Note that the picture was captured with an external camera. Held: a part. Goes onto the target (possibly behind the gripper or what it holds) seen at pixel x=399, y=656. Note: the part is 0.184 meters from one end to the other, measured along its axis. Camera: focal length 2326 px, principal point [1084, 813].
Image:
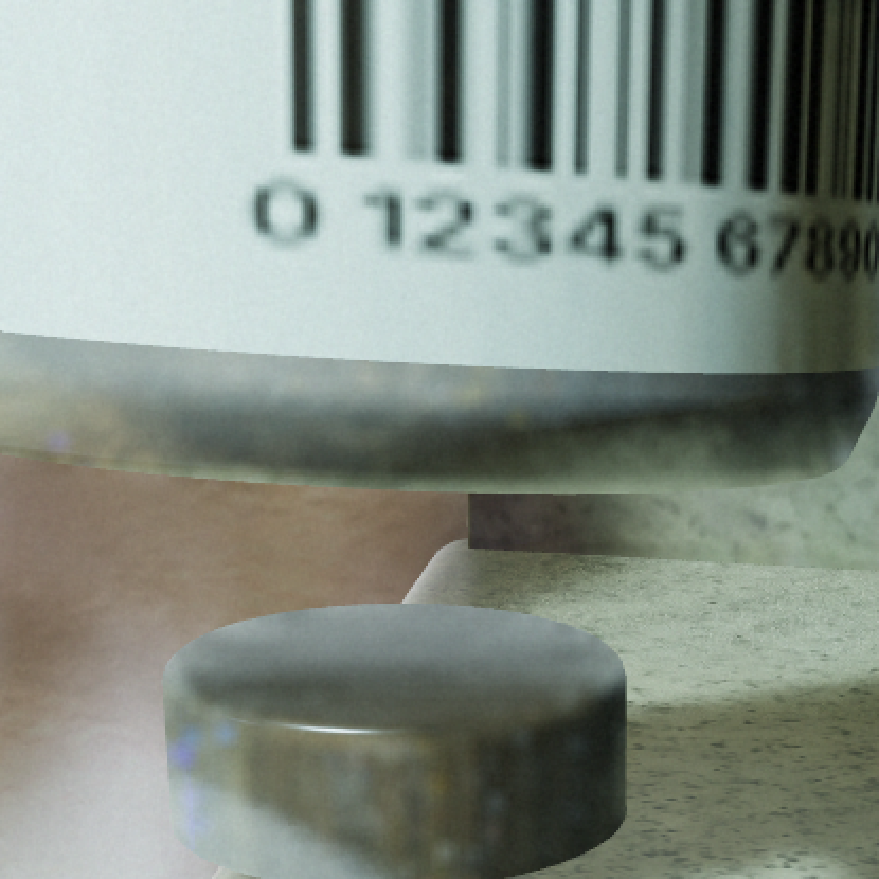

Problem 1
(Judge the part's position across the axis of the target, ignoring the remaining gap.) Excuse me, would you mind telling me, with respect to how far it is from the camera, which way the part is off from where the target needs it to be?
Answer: Too near the camera
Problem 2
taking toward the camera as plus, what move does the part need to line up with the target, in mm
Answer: -3 mm
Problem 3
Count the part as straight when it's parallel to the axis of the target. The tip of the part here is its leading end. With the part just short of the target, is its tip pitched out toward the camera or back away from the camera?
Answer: Out toward the camera
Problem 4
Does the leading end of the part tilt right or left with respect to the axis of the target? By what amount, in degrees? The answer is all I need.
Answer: Left, 1 deg
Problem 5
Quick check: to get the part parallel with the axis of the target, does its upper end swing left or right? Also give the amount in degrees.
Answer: Left, 1 deg
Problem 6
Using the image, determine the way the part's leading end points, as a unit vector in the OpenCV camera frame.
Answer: [-0.07, 0.97, 0.24]
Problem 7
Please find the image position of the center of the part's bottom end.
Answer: [400, 440]
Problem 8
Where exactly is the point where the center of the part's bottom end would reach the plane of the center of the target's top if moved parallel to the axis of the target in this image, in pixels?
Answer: [405, 669]
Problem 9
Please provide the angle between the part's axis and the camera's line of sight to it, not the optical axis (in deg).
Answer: 84 deg
